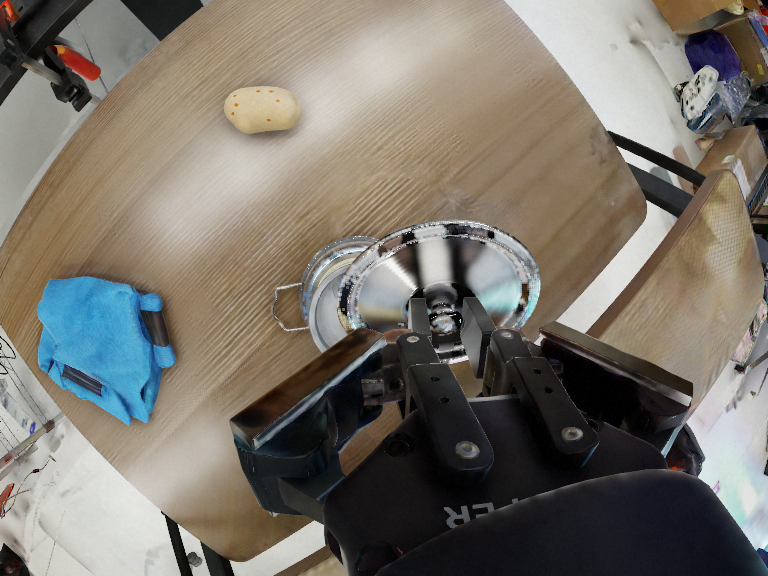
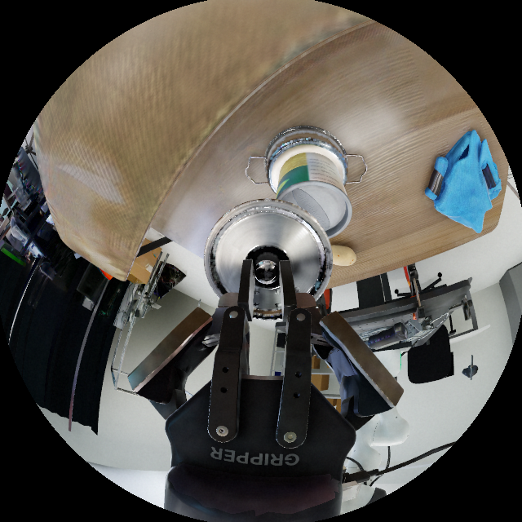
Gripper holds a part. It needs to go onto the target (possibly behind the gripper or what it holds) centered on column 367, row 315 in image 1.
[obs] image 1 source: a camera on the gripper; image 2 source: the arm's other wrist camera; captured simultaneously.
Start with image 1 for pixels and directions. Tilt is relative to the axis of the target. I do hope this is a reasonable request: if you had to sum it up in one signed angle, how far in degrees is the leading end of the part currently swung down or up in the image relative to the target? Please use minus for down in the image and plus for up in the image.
+36°

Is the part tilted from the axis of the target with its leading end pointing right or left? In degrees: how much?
4° right

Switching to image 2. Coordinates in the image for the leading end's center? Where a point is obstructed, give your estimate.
(267, 265)

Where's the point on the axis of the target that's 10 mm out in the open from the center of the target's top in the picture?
(311, 226)

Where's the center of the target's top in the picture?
(310, 217)

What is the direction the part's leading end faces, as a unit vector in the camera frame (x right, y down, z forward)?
[0.08, -0.35, 0.93]

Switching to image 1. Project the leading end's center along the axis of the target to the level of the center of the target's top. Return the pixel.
(420, 290)

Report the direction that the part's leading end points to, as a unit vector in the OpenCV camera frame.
[-0.03, -0.70, 0.71]

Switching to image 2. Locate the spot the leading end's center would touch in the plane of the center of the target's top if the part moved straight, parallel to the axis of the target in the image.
(273, 226)

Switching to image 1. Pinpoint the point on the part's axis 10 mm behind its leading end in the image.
(442, 318)

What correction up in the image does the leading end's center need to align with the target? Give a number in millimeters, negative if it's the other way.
-14.2

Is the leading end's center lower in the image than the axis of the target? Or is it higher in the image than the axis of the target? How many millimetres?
14.2 mm higher

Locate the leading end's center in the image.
(439, 302)

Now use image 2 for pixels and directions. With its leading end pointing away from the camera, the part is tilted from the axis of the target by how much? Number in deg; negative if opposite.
36

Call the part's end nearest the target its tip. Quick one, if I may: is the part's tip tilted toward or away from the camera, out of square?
Away
